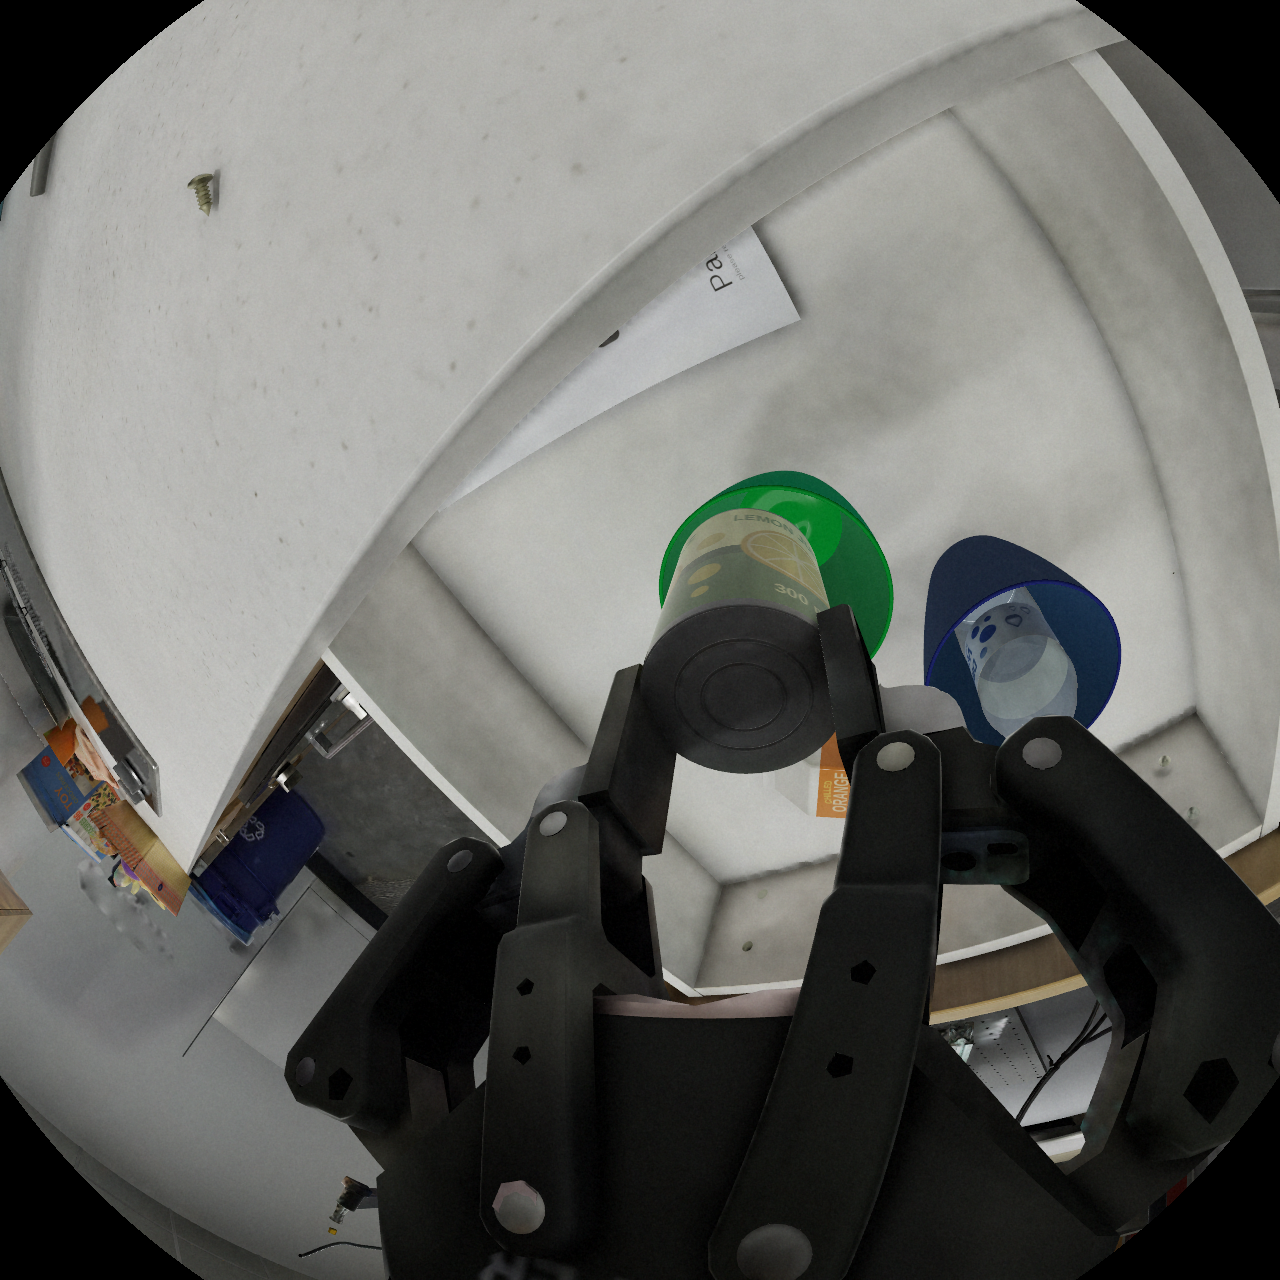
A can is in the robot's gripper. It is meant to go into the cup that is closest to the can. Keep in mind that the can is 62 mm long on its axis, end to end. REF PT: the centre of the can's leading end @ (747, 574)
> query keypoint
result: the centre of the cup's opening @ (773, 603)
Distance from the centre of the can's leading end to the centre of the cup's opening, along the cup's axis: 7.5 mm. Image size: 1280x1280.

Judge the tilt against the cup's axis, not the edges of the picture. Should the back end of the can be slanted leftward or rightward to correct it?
It should be slanted leftward.

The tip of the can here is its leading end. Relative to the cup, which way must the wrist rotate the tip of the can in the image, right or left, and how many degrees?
Right, 7 degrees

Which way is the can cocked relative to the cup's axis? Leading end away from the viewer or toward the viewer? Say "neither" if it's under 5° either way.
neither

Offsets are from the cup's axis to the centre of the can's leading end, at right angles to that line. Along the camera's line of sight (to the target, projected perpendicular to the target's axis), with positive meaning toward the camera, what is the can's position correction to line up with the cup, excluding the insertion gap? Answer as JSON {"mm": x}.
{"mm": -11}

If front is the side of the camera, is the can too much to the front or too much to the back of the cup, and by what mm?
Too much to the front, 11 mm.
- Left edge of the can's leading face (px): (679, 560)
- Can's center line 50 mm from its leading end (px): (745, 666)
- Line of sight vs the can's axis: 24°
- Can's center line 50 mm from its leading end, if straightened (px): (716, 664)
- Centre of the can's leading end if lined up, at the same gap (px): (771, 613)
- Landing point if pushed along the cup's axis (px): (750, 564)
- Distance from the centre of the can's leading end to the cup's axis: 15 mm
